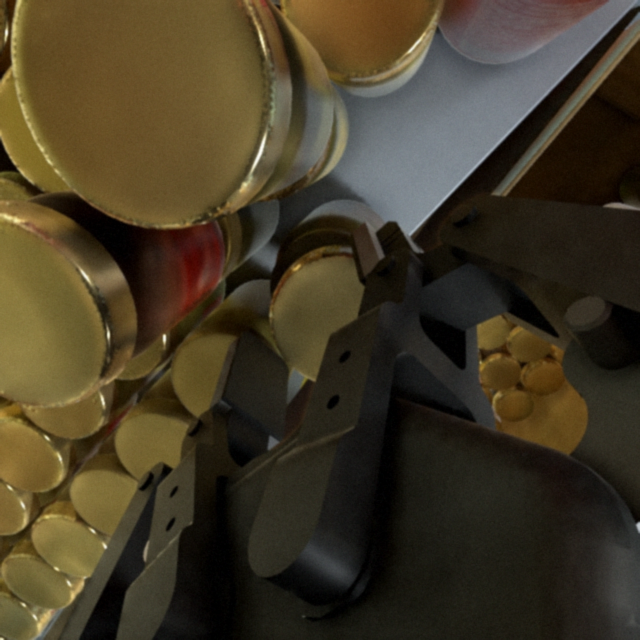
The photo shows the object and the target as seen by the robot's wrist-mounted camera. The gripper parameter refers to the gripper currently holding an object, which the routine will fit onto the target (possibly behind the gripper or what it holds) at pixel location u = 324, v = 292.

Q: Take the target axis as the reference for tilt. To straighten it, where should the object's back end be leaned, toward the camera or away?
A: It should be leaned away from the camera.

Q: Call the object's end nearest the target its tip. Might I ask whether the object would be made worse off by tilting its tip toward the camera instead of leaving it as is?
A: No

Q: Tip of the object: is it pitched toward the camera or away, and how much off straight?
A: Away, 3°

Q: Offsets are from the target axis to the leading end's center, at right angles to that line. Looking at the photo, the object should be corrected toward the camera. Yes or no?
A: Yes

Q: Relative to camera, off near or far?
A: Far

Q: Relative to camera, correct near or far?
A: Near

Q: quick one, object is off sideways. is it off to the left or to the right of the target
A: to the right

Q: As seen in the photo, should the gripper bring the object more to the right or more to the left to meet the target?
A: It should bring it more to the left.

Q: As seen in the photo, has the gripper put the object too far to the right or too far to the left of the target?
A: It has put it too far to the right.
